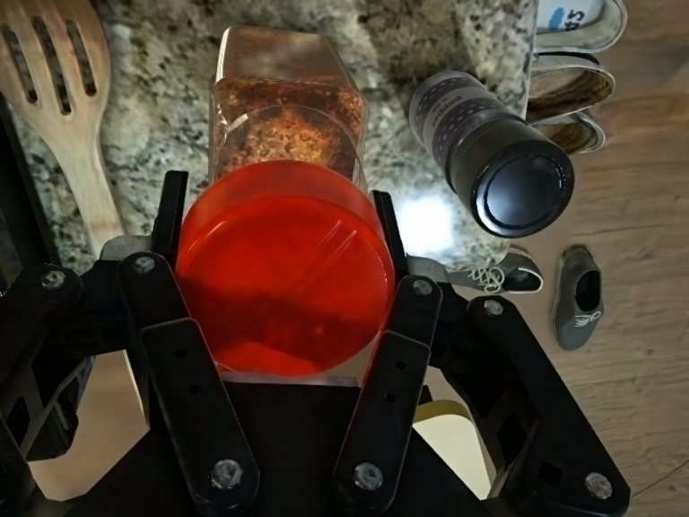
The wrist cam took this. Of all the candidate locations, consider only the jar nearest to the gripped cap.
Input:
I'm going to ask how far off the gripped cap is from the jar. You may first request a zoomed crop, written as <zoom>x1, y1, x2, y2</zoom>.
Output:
<zoom>40, 30, 430, 420</zoom>
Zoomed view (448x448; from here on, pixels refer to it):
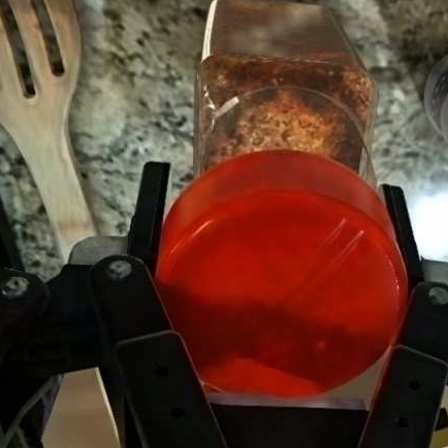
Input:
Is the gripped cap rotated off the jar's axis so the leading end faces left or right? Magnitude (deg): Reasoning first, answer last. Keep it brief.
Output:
Leading end at (279, 257)
20 mm back along its center line: (283, 304)
If it were straight, that would be at (283, 303)
The difference has a component of 0.3 px right
At about 4.58 px/mm, that's 0.3 / 4.58 = 0.1 mm
Its back end leans asin(0.1 / 20) = 0° that way
Answer: 0°
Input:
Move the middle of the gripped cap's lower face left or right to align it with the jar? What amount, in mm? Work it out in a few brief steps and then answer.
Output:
Leading end at (279, 257), jar at (289, 199)
Gap along the axis ≈ 31.7 mm
Pushed straight on, it lands at (275, 201)
Its miss has a component of 14.6 px left
Scale that way ≈ 3.54 px/mm
Offset = 14.6 / 3.54 = 4.1 mm
Answer: right, 4.1 mm
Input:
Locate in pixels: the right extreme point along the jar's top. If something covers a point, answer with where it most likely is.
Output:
(378, 191)
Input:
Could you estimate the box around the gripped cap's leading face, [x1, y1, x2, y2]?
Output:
[158, 148, 393, 348]
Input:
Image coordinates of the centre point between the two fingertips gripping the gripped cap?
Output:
(276, 192)
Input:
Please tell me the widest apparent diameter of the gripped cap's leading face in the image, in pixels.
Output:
236 px
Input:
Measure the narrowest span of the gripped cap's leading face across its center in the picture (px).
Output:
199 px
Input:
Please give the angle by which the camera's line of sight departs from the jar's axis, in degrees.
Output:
26°
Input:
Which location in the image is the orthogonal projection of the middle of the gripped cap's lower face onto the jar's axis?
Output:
(296, 255)
